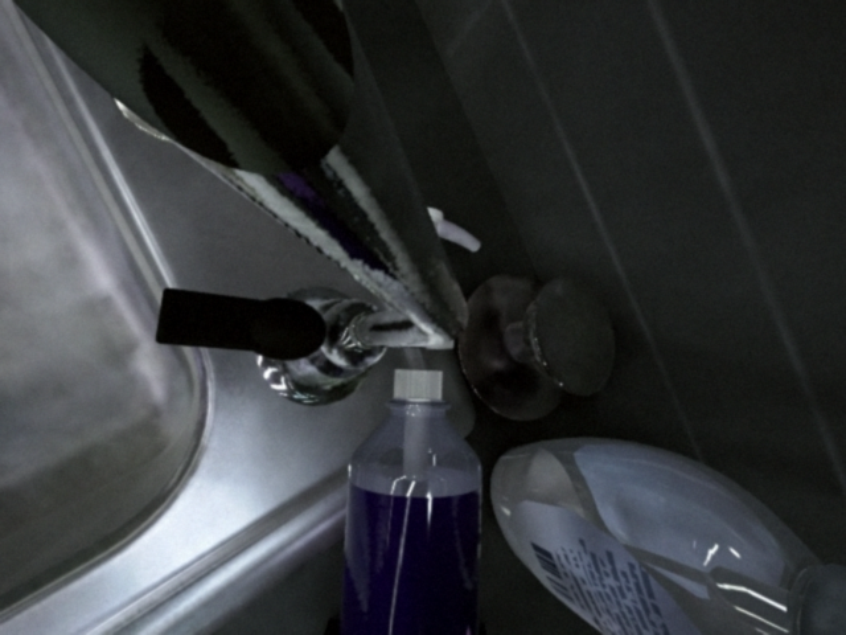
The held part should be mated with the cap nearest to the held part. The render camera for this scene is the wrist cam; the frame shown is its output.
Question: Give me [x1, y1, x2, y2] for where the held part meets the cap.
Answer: [290, 270, 570, 550]
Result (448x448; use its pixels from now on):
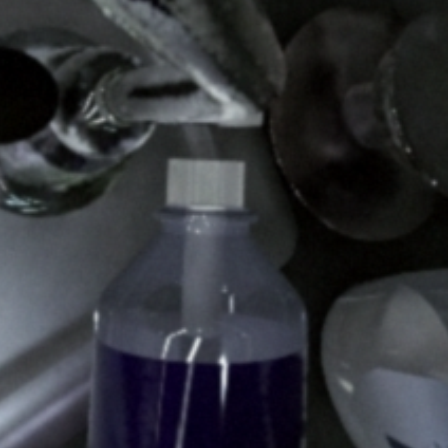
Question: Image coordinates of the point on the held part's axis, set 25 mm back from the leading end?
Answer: [203, 271]
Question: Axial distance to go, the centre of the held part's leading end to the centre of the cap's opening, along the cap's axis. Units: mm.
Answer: 8.4 mm
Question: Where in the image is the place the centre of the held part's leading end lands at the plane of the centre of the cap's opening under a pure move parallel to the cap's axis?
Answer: [209, 124]
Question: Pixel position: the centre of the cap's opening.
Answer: [208, 123]
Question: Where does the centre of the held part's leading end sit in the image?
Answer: [207, 160]
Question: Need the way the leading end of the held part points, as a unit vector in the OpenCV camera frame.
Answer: [0.04, -0.99, 0.12]
